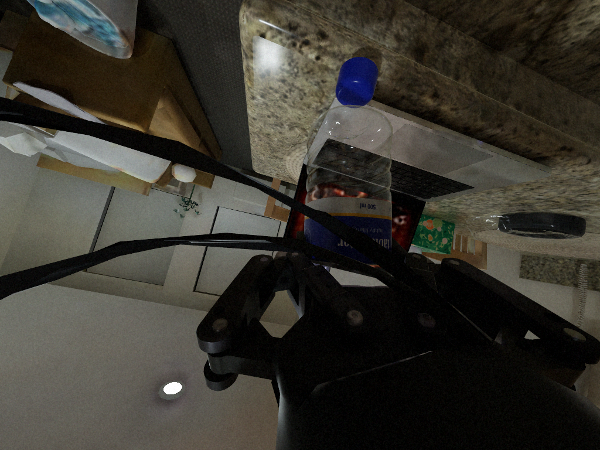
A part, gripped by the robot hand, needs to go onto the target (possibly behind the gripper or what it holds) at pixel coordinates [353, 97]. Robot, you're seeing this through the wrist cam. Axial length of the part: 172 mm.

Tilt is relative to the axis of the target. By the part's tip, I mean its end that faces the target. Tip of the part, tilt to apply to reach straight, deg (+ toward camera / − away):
-2°

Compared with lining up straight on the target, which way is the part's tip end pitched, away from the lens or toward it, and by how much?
Toward the lens, 2°

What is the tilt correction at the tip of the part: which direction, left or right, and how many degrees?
Right, 12°

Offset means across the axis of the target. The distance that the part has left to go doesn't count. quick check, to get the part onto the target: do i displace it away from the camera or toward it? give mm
toward the camera, 3 mm
